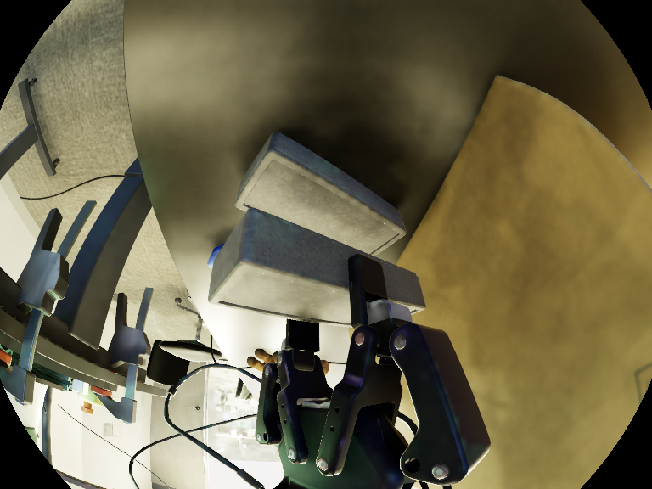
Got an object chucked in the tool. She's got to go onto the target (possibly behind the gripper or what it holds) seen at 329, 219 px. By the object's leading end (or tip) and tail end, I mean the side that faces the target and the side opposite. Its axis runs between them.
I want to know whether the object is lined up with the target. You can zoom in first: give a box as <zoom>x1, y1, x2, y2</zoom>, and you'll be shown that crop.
<zoom>100, 60, 460, 420</zoom>
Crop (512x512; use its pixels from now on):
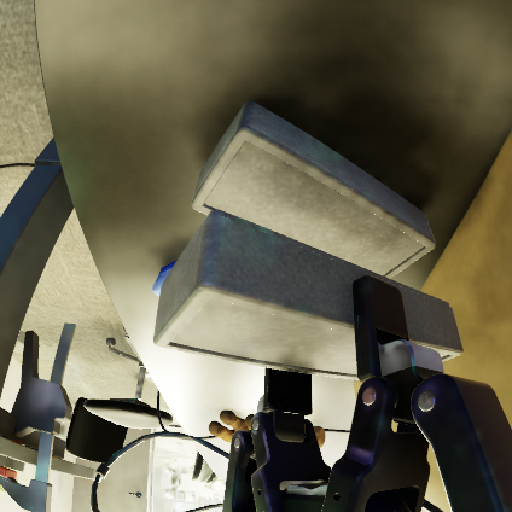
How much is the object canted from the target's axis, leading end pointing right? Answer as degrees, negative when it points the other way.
0
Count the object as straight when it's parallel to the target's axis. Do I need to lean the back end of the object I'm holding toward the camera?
Yes.
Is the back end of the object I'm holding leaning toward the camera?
No.
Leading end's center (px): (324, 294)
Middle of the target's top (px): (325, 226)
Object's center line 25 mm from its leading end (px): (330, 349)
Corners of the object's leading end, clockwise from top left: (213, 204), (451, 302), (379, 337), (163, 279)
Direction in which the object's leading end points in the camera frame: [-0.08, -0.83, 0.55]
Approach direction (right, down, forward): [-0.07, -0.78, 0.62]
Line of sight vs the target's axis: 46°
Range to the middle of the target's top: 17.4 cm
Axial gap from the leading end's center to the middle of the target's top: 40 mm
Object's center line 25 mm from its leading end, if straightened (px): (329, 347)
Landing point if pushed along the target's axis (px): (318, 227)
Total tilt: 5°
